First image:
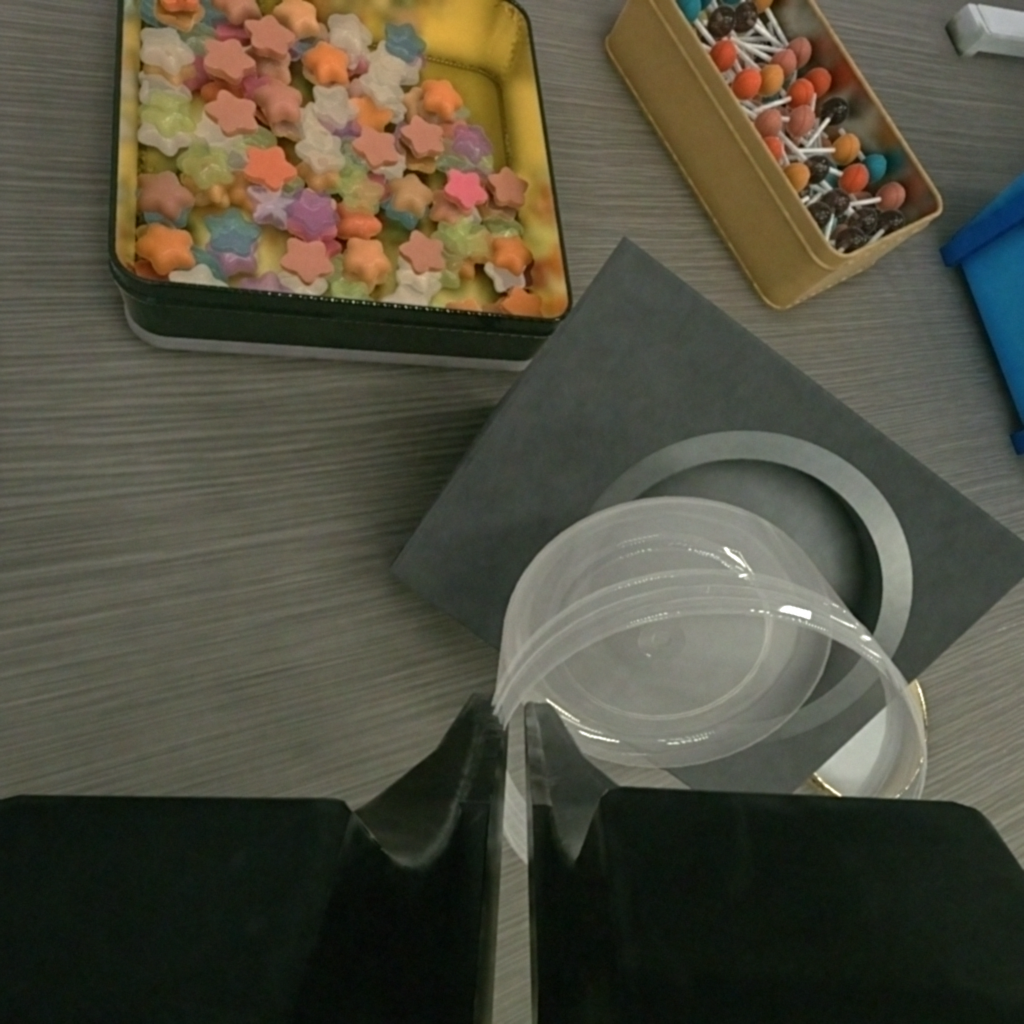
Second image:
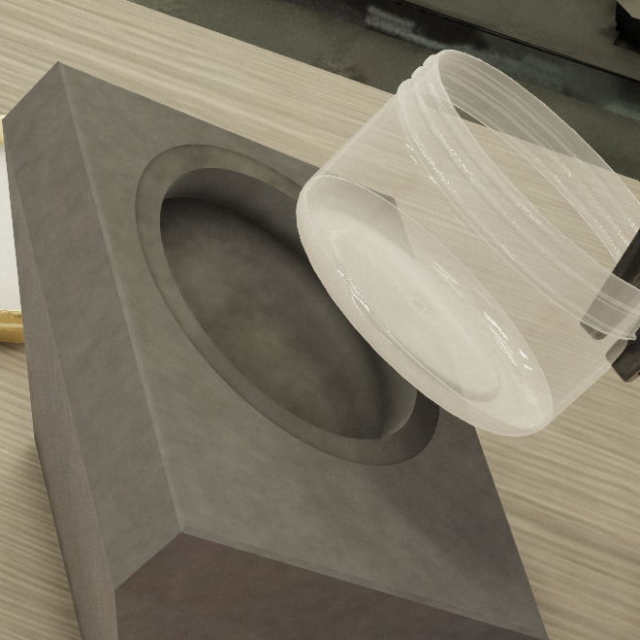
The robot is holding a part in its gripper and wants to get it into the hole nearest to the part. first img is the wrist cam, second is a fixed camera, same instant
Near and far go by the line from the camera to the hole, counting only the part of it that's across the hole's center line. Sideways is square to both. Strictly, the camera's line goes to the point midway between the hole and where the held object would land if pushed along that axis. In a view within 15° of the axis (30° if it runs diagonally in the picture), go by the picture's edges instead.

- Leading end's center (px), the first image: (659, 630)
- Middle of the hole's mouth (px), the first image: (731, 598)
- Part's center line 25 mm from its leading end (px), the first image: (676, 694)
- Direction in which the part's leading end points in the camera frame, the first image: [0.06, -0.42, 0.91]
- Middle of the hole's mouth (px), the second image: (291, 300)
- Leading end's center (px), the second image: (409, 318)
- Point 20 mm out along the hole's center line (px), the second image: (343, 252)
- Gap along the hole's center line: 21.9 mm
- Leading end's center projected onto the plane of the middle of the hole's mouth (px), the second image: (349, 370)
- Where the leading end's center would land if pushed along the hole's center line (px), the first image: (652, 598)

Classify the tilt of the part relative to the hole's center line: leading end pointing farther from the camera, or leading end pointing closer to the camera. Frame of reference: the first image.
Closer
